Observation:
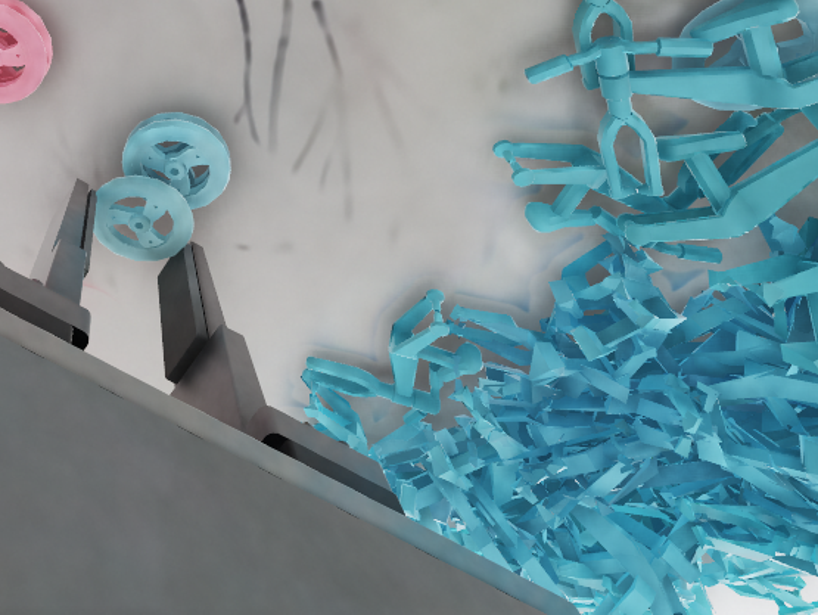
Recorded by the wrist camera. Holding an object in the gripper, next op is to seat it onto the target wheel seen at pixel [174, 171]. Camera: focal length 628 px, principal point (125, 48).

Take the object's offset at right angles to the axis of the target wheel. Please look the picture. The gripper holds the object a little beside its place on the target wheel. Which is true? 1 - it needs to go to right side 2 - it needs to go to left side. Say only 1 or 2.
1
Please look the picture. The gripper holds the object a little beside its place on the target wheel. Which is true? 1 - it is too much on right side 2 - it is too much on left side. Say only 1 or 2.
2
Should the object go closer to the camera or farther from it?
Closer
